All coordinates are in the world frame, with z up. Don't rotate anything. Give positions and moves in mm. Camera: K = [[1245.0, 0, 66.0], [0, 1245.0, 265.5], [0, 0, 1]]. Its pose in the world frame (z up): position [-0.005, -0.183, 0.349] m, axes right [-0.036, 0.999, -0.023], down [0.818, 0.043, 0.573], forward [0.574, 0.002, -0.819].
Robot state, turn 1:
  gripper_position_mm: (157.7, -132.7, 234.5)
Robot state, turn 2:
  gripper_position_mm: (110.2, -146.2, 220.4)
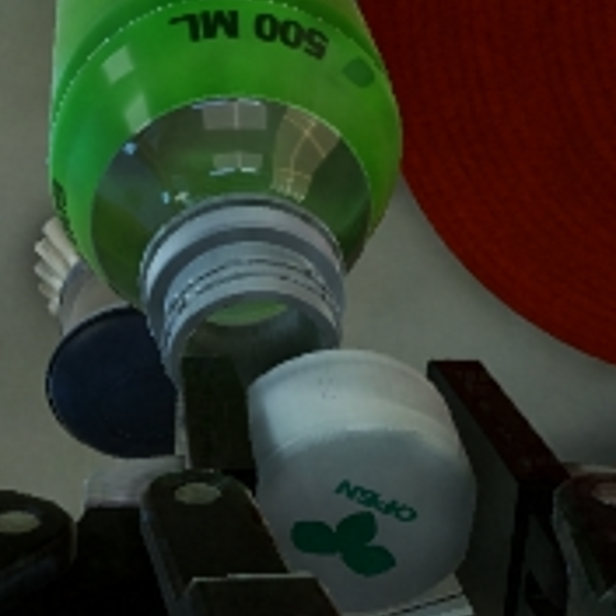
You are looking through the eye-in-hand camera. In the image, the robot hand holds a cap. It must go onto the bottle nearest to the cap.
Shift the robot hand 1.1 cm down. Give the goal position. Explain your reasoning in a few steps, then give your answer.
Now at (110.2, -146.2, 220.4)
Move by (0.0, 0.0, -11.0)
x: 110.2 + 0.0 = 110.2
y: -146.2 + 0.0 = -146.2
z: 220.4 - 11.0 = 209.4
Answer: (110.2, -146.2, 209.4)
